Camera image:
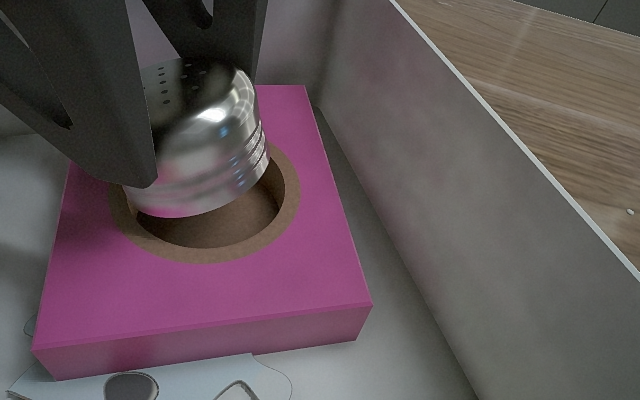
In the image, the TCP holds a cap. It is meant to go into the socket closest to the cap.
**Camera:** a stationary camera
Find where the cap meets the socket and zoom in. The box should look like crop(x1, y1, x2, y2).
crop(10, 10, 310, 310)
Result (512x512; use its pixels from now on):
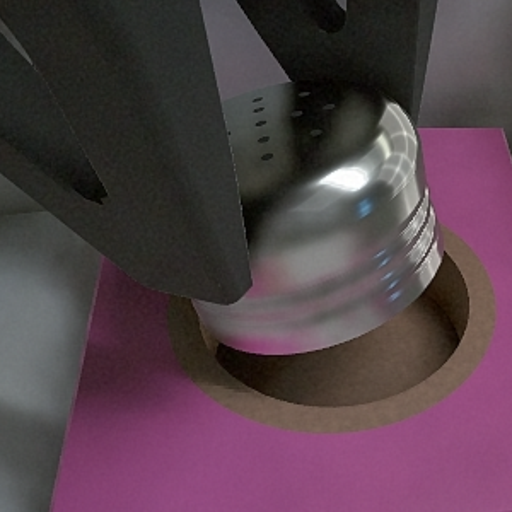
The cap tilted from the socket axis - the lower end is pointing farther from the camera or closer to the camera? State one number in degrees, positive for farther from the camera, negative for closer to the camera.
-10
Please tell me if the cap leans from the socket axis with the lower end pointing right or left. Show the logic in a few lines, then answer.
Lower end at (323, 267)
20 mm back along its center line: (266, 133)
If it were straight, that would be at (312, 143)
The difference has a component of 46.9 px left
At about 9.04 px/mm, that's 46.9 / 9.04 = 5.2 mm
Its upper end leans asin(5.2 / 20) = 15° that way, so its lower end points right
So: Right
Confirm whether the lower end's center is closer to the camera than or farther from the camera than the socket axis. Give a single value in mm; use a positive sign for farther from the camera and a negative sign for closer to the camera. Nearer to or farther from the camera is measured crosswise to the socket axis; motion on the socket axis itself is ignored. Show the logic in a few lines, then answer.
Lower end at (323, 267), socket at (339, 298)
Gap along the axis ≈ 6.7 mm
Pushed straight in, it lands at (325, 300)
Its miss has a component of 1.1 px closer to the camera
Scale that way ≈ 5.22 px/mm
Offset = 1.1 / 5.22 = 0.2 mm
So: -0.2
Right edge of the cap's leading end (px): (443, 235)
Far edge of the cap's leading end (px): (324, 202)
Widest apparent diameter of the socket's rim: 270 px
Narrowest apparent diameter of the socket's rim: 194 px
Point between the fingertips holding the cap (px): (296, 203)
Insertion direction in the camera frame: [-0.15, 0.65, 0.75]
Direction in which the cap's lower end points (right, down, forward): [0.15, 0.73, 0.67]
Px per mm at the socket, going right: 7.3
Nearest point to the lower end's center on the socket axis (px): (337, 265)
